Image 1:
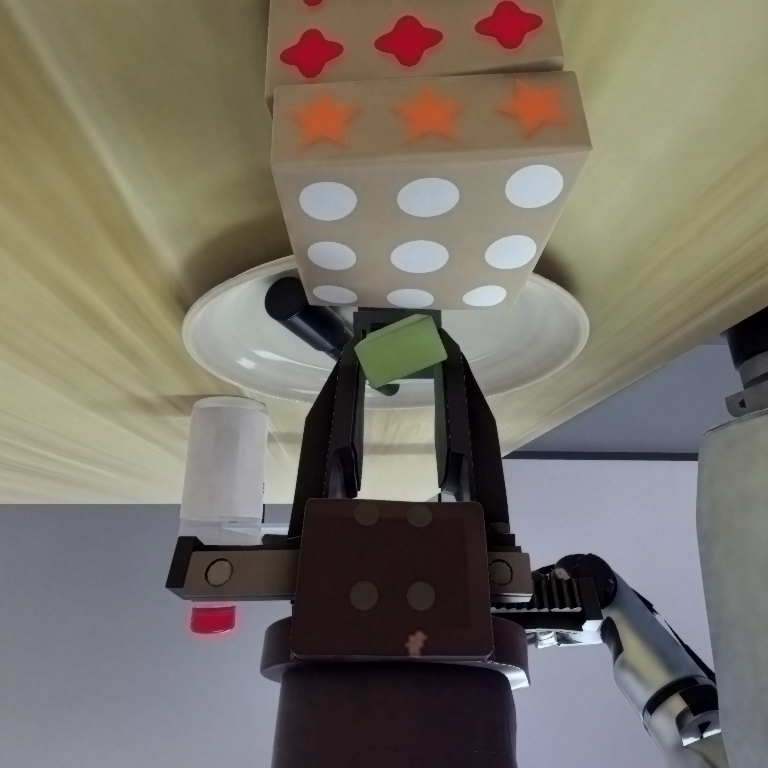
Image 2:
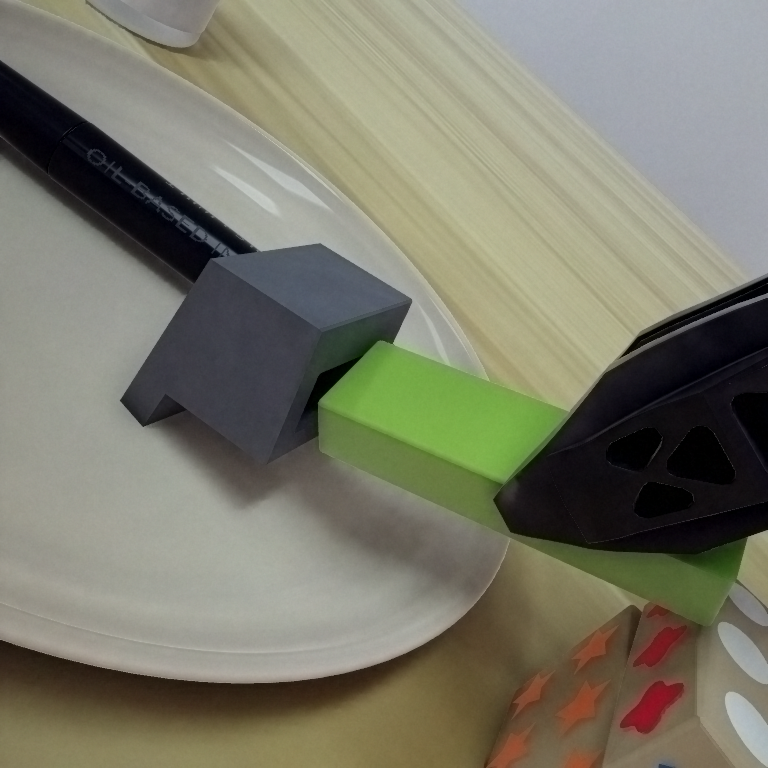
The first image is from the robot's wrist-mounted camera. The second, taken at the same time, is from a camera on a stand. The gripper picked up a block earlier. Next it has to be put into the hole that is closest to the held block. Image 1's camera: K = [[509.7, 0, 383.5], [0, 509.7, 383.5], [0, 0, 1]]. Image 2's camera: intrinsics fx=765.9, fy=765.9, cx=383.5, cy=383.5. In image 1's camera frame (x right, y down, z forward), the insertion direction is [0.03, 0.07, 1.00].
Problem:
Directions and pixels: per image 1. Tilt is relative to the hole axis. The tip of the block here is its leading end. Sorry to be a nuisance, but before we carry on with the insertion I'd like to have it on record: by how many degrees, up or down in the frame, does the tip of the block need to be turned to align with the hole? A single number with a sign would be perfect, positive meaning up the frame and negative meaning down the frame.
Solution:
-12°

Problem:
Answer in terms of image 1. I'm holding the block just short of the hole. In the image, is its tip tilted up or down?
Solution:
Up

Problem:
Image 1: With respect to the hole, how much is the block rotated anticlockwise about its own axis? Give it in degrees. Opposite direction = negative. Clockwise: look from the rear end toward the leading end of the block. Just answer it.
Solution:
22

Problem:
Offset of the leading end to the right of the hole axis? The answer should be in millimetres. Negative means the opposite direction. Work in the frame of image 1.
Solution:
0

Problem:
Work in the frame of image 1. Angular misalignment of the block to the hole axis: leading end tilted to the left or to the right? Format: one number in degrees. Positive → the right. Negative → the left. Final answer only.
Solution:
-1

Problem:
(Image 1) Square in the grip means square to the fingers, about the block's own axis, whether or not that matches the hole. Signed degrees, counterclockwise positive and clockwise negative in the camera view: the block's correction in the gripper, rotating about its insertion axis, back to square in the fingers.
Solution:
-22°

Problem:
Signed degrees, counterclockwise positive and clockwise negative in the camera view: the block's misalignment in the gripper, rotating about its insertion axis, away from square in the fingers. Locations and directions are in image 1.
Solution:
22°

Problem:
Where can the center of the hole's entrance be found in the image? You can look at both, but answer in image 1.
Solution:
(398, 338)

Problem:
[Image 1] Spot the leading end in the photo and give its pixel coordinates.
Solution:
(397, 338)

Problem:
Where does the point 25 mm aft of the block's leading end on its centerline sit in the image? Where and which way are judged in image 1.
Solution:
(398, 342)

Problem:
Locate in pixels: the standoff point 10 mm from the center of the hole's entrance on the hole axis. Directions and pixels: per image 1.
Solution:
(398, 334)

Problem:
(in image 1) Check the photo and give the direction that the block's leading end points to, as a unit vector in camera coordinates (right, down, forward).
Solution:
[0.01, -0.14, 0.99]

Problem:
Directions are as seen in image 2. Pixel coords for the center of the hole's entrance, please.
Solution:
(338, 389)

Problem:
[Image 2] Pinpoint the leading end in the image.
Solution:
(348, 393)

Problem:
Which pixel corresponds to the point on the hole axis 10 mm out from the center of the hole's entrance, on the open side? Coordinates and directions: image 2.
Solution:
(379, 417)

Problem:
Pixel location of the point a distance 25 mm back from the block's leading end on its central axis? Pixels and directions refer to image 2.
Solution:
(465, 441)

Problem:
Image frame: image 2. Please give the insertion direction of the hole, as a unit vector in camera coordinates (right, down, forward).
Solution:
[-0.80, -0.53, 0.28]

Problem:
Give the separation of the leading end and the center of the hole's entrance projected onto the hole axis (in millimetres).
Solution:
2

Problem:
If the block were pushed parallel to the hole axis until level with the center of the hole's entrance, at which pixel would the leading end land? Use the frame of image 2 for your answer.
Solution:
(340, 387)

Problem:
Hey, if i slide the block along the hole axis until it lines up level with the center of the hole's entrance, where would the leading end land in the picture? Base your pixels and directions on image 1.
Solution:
(397, 339)
